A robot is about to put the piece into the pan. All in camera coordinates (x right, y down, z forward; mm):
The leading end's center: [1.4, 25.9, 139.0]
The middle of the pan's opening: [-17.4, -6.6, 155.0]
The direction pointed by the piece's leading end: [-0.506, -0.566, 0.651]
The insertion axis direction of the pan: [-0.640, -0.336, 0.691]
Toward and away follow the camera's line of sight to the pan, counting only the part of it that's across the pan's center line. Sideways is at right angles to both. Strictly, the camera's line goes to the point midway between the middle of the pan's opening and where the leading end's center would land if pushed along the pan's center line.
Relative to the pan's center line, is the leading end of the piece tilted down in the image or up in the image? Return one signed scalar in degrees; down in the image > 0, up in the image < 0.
-15
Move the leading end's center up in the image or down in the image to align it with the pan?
up
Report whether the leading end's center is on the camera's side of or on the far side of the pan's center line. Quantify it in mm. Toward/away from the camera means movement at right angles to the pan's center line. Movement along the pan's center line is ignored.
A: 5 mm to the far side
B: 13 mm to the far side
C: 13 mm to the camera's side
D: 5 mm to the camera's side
B
